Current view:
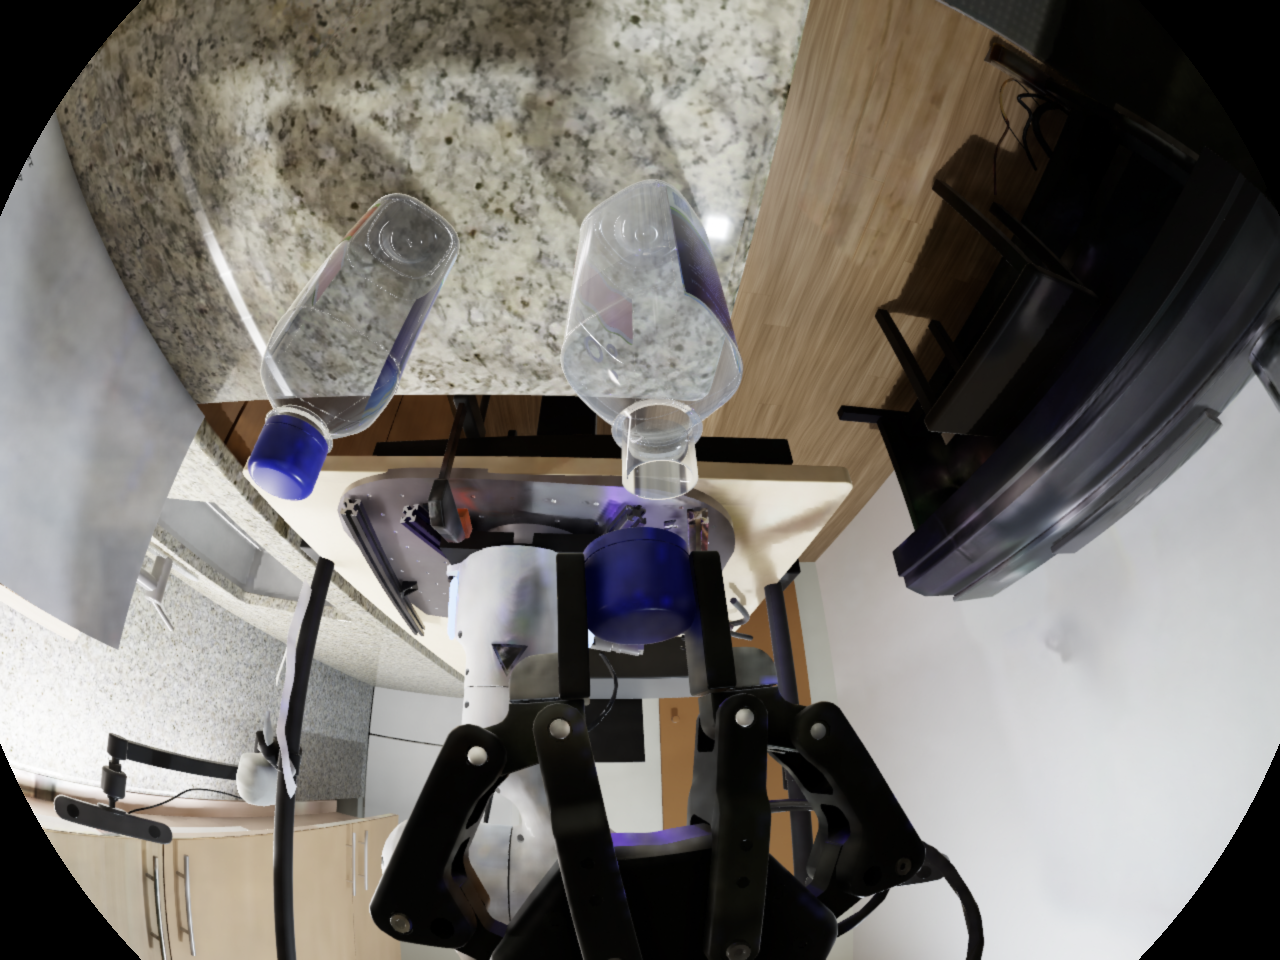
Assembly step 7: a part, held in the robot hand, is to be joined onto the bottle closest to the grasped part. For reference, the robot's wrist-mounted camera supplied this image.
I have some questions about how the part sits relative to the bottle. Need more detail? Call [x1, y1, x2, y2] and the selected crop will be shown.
[500, 380, 790, 670]
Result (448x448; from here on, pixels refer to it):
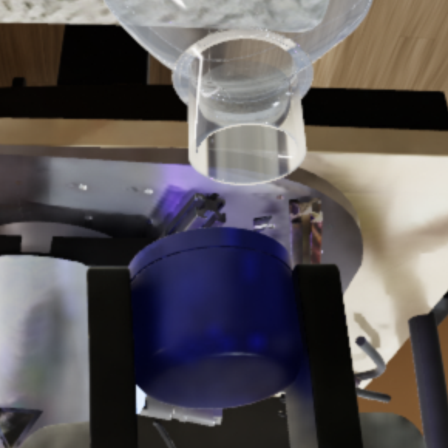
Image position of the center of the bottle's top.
[247, 154]
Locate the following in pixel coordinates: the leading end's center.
[209, 272]
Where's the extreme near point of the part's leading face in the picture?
[205, 226]
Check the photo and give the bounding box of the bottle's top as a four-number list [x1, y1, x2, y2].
[187, 119, 306, 185]
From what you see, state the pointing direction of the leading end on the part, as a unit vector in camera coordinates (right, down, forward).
[-0.08, -0.76, 0.64]
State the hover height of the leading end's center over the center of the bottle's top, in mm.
30.5
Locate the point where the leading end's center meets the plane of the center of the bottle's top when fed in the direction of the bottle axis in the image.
[207, 136]
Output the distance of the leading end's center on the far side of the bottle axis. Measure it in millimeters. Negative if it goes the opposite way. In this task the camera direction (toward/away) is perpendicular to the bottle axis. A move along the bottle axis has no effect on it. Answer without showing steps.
-7.1
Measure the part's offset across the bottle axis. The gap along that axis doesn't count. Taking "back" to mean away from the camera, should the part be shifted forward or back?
back
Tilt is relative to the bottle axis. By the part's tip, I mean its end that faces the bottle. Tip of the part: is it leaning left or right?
Left.
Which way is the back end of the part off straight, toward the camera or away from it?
Toward the camera, by 6.6°.
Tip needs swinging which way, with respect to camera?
Toward the camera.
